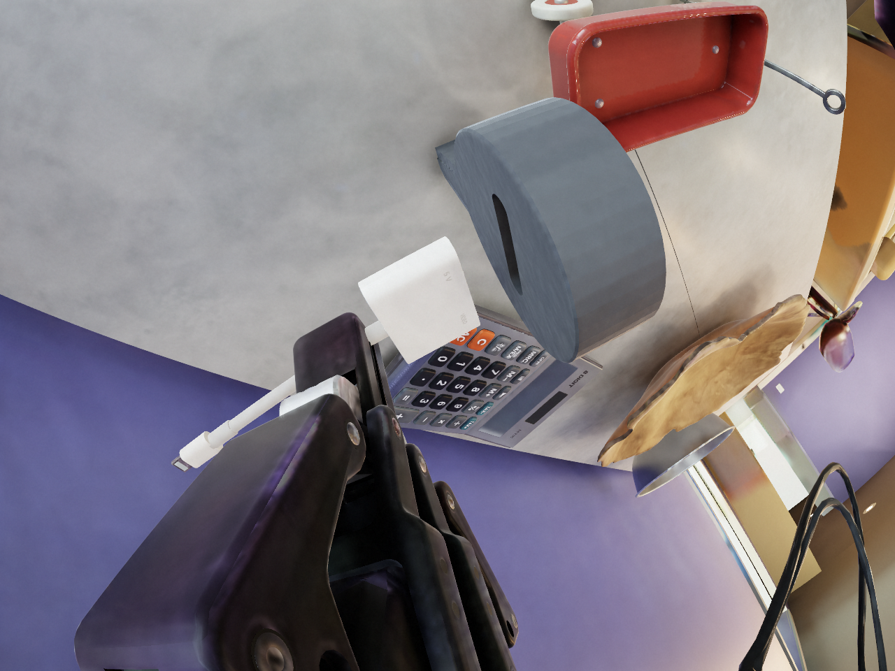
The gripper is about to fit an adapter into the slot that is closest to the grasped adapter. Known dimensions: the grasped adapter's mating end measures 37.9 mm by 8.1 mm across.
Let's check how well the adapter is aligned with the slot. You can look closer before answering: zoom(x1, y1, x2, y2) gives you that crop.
zoom(0, 121, 550, 671)
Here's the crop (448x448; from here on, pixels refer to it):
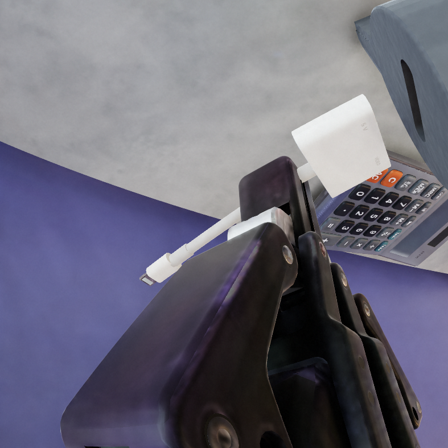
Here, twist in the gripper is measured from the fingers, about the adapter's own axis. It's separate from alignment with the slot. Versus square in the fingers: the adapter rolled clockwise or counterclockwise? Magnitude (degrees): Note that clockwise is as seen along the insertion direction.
4 deg clockwise
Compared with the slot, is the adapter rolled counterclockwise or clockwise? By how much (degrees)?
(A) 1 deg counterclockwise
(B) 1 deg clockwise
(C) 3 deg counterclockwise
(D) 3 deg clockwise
D
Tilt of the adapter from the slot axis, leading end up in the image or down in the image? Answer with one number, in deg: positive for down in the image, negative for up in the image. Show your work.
Leading end at [378, 133]
50 mm back along its center line: [255, 200]
If it were straight, that would be at [253, 194]
The difference has a component of 6.1 px down in the image
At about 2.77 px/mm, that's 6.1 / 2.77 = 2.2 mm
Its back end leans asin(2.2 / 50) = 3° that way, so its leading end points up in the image
=> -3
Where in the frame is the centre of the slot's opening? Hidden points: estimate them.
[414, 104]
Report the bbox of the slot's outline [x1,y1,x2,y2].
[400, 59, 425, 142]
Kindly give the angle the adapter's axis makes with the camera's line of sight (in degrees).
82
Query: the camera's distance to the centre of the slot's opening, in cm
12.6 cm
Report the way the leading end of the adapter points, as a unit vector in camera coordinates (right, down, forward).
[0.88, -0.48, 0.05]
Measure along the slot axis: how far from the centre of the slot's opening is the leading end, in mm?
15.9 mm
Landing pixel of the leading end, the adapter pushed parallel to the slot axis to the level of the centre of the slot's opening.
[417, 114]
